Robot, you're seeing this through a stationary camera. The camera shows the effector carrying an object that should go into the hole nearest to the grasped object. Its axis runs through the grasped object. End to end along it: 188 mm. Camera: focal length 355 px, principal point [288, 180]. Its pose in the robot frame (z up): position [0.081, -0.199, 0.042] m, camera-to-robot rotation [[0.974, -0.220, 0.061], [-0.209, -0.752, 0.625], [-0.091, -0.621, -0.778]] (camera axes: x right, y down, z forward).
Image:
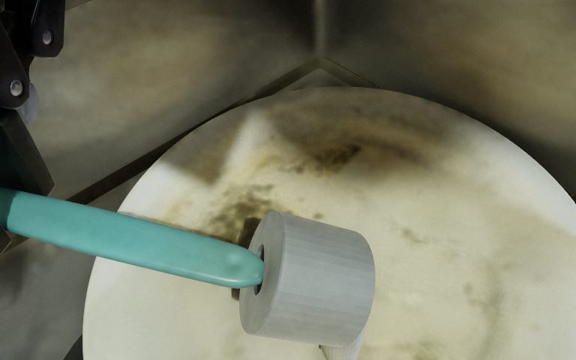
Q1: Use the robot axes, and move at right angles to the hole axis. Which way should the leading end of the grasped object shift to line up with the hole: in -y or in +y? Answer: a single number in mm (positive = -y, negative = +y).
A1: -8.2

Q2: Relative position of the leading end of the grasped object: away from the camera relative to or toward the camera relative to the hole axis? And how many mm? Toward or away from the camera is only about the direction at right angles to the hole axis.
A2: Toward, 13.6 mm

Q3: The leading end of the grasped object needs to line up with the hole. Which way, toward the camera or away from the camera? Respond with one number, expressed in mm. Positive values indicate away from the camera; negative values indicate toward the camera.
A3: 13.6

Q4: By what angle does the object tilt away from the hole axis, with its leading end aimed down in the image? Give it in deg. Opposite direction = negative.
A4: 3

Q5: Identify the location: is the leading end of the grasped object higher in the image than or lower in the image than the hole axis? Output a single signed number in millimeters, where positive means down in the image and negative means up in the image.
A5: 1.3

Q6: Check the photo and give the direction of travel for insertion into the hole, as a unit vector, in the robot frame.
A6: [0.85, -0.20, -0.50]

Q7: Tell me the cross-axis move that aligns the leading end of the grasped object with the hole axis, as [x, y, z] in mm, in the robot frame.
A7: [-4.1, 8.2, -10.2]

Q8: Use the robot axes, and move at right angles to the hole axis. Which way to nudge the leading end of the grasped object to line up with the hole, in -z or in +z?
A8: -z

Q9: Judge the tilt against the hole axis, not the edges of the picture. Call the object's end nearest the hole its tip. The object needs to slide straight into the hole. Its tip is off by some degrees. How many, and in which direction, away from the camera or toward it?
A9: 15 degrees, toward the camera.

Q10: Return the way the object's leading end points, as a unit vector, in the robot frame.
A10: [0.88, -0.36, -0.29]
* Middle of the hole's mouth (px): [259, 268]
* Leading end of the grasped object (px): [263, 273]
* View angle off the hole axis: 73°
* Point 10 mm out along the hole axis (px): [233, 263]
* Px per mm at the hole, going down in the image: 2.7
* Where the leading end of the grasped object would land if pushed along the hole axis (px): [269, 274]
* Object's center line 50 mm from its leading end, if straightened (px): [107, 241]
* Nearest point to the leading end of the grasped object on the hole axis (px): [253, 267]
